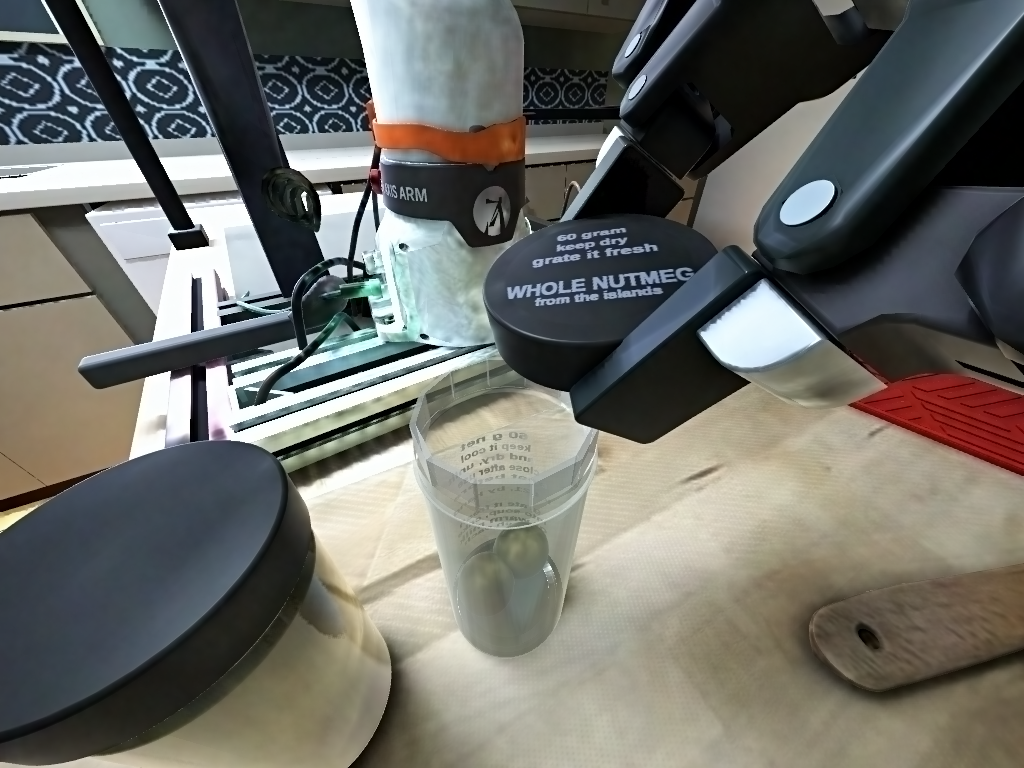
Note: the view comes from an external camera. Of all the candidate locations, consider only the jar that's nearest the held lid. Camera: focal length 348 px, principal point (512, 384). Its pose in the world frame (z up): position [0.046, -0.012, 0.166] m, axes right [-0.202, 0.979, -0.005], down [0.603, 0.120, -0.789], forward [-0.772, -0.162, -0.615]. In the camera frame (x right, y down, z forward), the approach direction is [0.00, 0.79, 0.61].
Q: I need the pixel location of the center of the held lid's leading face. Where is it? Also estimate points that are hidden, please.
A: (594, 315)

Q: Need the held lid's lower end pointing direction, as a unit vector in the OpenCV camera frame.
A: [0.19, 0.65, 0.73]

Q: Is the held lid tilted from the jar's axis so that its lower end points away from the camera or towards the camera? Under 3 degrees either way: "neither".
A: Away

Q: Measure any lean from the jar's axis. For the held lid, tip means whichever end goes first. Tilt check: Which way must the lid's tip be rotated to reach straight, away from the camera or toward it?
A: The tip must be rotated 12° toward the camera.

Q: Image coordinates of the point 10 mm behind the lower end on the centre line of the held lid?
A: (593, 279)

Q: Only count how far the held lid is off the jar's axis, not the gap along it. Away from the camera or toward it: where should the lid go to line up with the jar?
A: Toward it

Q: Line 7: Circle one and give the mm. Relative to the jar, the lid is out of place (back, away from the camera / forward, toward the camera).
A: Back, away from the camera, 18.6 mm

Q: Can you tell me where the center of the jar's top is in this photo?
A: (505, 407)

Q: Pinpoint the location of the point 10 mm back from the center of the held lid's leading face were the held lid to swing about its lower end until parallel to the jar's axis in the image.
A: (600, 275)

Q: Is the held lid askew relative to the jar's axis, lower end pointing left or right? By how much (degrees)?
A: Right, 9 degrees

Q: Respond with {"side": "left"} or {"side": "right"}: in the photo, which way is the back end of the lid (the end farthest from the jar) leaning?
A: {"side": "left"}

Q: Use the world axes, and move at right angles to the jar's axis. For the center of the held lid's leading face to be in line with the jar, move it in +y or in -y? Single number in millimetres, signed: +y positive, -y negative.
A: -18.2

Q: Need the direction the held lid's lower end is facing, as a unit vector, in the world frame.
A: [-0.21, 0.15, -0.97]

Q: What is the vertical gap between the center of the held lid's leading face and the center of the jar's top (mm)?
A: 16.1 mm

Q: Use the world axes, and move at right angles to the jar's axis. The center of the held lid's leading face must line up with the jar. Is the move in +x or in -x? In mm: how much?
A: +x, 20.0 mm

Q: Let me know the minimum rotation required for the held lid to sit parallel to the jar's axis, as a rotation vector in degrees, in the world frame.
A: [-8, -12, 0]

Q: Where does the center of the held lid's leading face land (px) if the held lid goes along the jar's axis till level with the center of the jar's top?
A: (586, 368)
